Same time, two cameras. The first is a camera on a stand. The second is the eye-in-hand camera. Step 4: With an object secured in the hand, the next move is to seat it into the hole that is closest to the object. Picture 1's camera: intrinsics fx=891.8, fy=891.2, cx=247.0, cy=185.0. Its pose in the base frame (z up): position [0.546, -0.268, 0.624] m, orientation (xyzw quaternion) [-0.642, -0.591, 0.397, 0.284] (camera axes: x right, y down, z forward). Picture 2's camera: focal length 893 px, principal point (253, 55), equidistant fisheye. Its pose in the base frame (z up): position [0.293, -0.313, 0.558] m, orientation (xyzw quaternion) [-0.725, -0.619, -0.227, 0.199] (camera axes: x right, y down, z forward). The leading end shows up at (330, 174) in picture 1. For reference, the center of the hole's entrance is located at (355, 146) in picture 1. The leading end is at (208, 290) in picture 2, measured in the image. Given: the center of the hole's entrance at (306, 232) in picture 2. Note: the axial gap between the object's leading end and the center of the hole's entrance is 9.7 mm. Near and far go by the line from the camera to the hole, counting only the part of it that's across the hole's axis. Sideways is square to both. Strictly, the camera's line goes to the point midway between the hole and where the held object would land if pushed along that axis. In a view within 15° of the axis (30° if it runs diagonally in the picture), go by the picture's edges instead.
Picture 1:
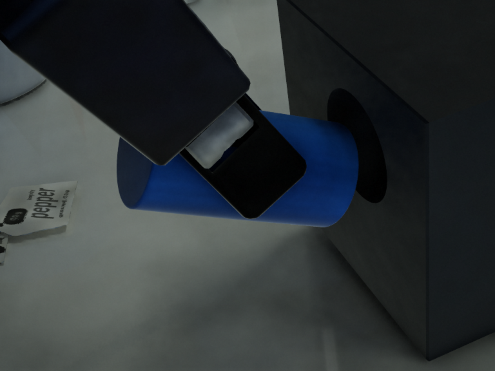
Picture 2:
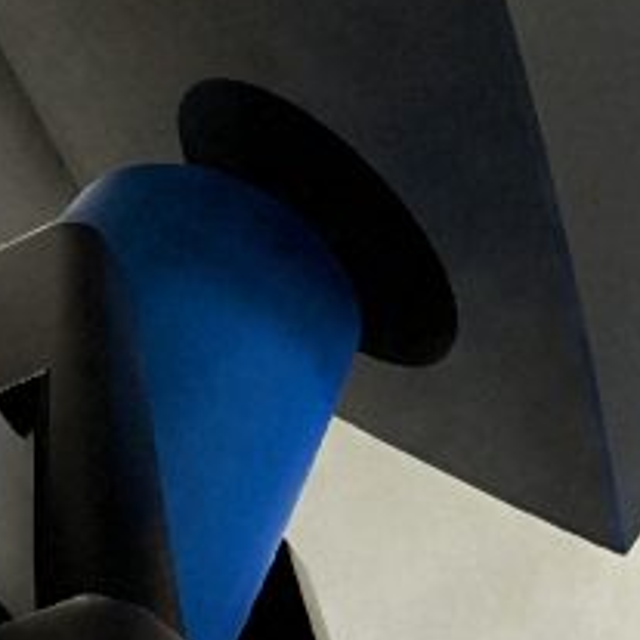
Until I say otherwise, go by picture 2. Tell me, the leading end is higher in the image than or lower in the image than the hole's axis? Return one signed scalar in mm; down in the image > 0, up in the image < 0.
-2.3

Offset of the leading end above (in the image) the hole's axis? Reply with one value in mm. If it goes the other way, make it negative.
2.3

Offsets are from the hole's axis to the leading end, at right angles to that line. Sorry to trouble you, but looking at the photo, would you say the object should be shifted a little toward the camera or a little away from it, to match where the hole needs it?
toward

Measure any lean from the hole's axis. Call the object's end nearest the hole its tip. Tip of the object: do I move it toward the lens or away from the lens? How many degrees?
Toward the lens, 25.2°

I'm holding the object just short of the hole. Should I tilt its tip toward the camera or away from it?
Toward the camera.

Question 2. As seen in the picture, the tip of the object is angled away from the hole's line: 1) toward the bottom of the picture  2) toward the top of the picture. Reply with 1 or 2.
2

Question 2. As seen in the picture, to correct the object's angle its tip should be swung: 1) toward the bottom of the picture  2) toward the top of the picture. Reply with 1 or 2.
1
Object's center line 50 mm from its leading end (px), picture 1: (171, 154)
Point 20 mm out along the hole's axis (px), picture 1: (294, 169)
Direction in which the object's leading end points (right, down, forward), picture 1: [0.89, 0.10, 0.44]
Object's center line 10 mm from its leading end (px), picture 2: (166, 359)
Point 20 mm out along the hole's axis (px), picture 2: (156, 368)
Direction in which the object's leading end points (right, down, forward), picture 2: [0.35, -0.45, 0.82]
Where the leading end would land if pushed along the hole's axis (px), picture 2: (275, 230)
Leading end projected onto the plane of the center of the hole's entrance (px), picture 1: (359, 163)

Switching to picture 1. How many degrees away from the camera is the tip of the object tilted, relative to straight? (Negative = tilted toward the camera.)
15.1°
